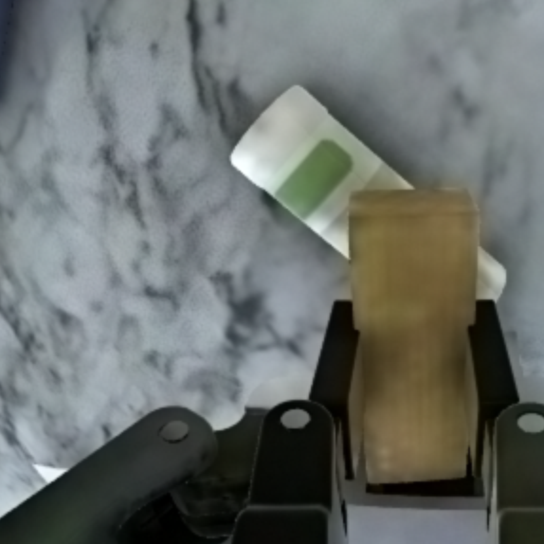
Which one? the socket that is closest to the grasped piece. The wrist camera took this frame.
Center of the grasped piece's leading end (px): (414, 462)
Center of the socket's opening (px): (426, 469)
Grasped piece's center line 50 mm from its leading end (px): (412, 306)
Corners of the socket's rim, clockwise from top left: (378, 445), (477, 448), (478, 494), (371, 491)
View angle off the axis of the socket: 41°
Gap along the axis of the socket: 3.1 mm
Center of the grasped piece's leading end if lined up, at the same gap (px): (426, 462)
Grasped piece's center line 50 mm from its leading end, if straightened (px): (409, 306)
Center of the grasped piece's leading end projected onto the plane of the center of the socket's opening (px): (415, 469)

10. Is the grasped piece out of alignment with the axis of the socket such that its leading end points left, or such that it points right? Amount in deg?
Left, 1°

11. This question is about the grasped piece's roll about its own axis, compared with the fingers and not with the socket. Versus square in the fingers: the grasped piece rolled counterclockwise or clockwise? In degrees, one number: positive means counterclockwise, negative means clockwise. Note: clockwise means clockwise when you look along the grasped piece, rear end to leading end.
5

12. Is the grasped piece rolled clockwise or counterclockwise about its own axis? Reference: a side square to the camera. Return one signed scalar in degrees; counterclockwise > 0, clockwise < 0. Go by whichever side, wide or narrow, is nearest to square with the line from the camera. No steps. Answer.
4

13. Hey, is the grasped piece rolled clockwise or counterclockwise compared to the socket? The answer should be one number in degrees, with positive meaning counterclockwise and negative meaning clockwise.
9

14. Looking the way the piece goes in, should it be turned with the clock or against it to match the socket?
With it
